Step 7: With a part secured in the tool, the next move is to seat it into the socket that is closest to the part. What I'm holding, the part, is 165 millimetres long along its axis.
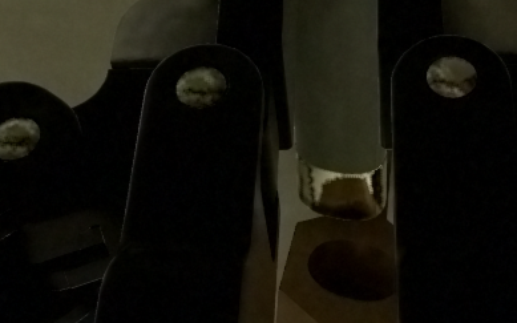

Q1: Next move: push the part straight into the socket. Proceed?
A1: Not yet. Swing the part's back end 4 degrees right and 3 degrees away from the camera, pivoting on its leading end. Move the part 4.1 mm right and 8.4 mm toward the camera. Then push it straight in.
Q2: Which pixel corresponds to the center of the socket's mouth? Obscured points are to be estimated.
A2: (354, 269)
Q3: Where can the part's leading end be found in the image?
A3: (341, 198)
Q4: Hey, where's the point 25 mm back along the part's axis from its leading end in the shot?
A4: (340, 120)
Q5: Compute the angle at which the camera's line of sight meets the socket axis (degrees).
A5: 30
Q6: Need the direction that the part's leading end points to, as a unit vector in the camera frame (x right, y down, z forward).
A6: [0.03, 0.67, 0.74]
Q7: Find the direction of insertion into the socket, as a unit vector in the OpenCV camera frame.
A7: [-0.05, 0.70, 0.71]
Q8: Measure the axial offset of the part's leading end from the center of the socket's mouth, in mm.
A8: 9.3
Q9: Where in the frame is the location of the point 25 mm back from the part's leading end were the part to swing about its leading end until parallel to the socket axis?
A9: (352, 115)
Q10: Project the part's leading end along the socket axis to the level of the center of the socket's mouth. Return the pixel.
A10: (337, 225)
